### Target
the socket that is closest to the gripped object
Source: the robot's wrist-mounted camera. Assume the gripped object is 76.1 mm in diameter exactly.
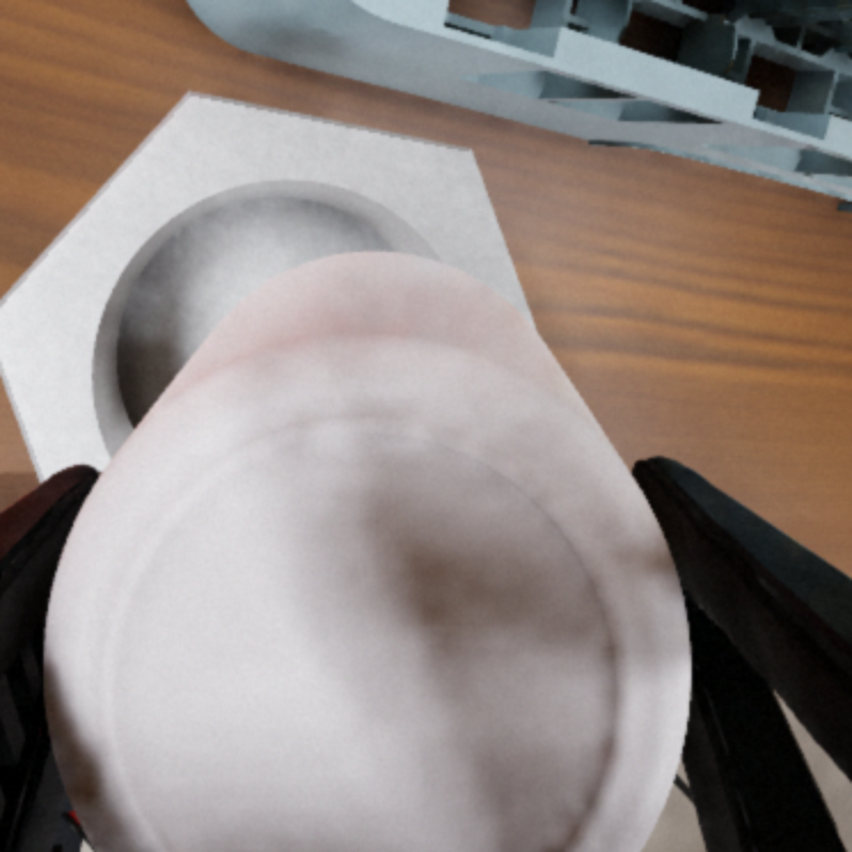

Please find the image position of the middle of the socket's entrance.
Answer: [290, 369]
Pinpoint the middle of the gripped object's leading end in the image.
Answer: [373, 454]
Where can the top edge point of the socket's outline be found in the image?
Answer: [291, 179]
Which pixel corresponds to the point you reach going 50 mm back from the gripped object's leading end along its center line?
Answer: [370, 544]
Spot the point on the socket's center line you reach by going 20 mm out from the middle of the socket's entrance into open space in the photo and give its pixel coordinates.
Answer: [299, 381]
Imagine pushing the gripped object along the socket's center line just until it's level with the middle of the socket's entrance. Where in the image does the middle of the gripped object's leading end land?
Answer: [357, 434]
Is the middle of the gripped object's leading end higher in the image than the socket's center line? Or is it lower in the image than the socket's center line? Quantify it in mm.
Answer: Lower, 13.9 mm
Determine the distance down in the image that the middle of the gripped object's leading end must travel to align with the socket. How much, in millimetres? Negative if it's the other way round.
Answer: -13.9
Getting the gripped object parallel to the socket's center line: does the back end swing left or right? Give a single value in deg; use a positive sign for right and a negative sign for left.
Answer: 11
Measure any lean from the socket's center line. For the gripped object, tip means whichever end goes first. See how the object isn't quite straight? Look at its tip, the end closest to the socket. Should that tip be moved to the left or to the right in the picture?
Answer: Left
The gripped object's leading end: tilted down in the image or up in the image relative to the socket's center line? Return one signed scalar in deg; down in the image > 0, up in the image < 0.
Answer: 0
